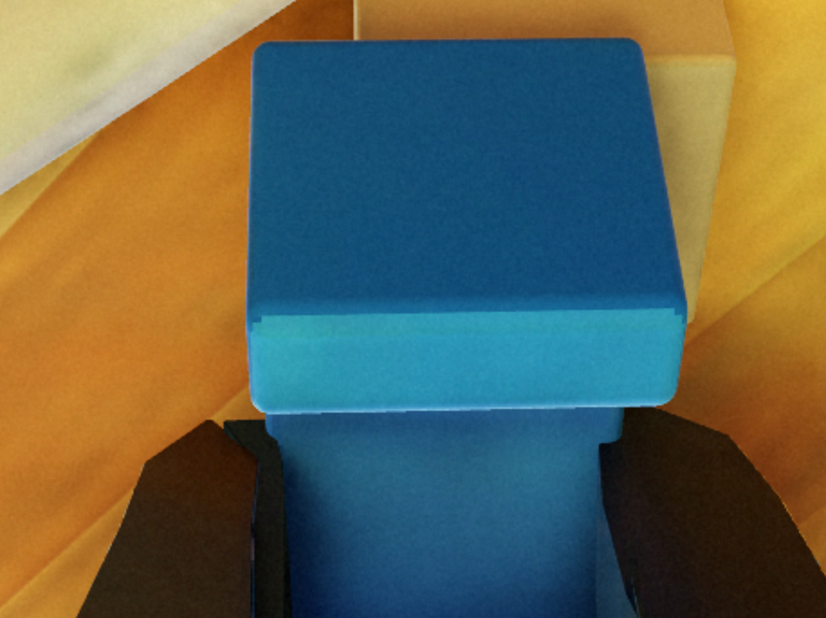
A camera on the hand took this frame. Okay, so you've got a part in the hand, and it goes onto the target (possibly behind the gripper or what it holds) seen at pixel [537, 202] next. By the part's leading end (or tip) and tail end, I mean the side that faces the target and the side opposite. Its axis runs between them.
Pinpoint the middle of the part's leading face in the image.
[439, 312]
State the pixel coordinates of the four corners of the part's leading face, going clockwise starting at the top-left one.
[251, 31], [642, 27], [586, 532], [278, 539]
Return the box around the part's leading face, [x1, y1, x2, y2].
[251, 27, 642, 539]
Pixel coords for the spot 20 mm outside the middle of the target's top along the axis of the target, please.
[560, 383]
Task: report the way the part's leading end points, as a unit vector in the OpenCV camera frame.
[-0.06, -0.71, 0.70]
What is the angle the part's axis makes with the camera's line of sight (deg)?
46 deg
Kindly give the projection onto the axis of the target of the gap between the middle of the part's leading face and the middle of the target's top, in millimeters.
1.7 mm
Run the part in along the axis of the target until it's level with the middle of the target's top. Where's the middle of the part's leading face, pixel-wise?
[438, 298]
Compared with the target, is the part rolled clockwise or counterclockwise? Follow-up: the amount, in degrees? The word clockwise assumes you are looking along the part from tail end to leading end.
0 deg
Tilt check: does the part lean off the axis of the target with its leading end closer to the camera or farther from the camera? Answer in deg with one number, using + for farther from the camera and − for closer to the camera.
0
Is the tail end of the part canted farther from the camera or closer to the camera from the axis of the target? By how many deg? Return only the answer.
0 deg
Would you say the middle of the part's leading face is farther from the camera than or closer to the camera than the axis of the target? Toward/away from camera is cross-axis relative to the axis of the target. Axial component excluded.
Farther
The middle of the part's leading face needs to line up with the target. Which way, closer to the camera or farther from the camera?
Closer
